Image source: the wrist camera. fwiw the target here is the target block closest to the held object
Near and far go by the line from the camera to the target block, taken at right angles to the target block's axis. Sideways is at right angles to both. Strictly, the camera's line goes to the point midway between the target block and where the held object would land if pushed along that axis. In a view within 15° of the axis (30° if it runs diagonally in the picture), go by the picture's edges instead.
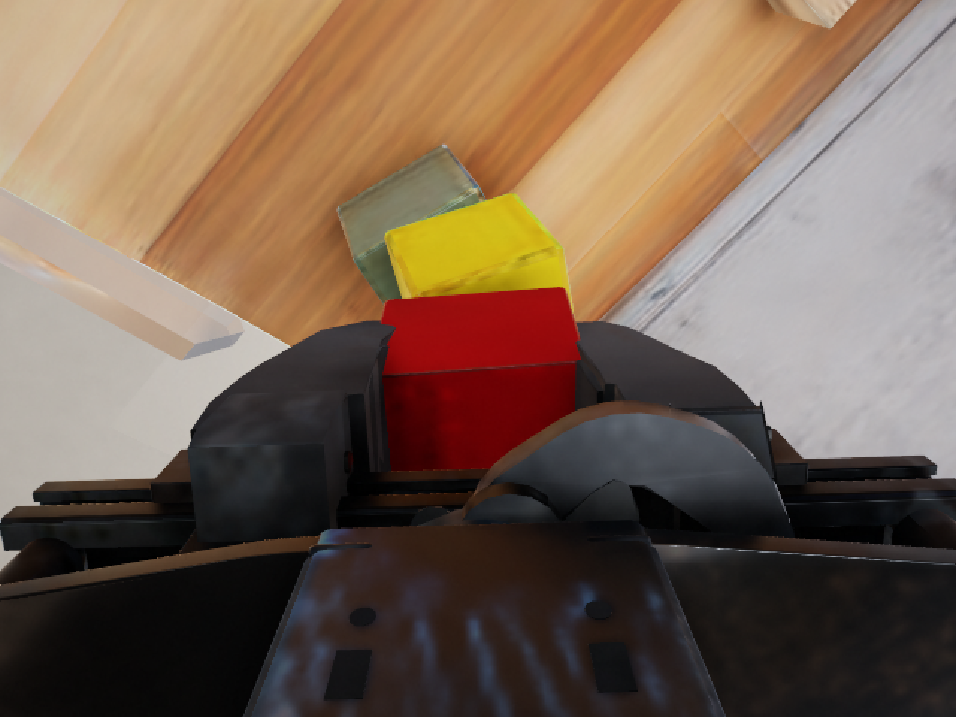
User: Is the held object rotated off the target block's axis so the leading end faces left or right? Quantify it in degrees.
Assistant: 11° right

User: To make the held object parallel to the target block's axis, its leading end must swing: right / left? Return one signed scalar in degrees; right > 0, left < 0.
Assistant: -11

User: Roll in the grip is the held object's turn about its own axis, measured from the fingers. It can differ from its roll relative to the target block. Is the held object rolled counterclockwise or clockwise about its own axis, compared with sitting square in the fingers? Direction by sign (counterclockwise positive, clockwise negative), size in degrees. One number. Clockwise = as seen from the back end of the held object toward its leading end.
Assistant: 3

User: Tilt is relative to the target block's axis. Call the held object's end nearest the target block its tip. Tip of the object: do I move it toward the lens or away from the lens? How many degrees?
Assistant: Toward the lens, 14°

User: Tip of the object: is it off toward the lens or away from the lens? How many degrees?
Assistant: Away from the lens, 14°

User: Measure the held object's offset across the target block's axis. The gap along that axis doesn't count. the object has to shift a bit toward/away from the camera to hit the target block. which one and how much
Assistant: away, 5.9 mm

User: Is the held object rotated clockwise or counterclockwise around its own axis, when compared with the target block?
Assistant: clockwise
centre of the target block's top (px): (504, 337)
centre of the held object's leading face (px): (481, 369)
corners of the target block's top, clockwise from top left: (411, 295), (566, 246), (585, 374), (447, 420)
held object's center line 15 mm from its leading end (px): (482, 412)
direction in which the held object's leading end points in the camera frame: [0.00, -0.42, 0.91]
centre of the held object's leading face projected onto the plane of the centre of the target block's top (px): (461, 330)
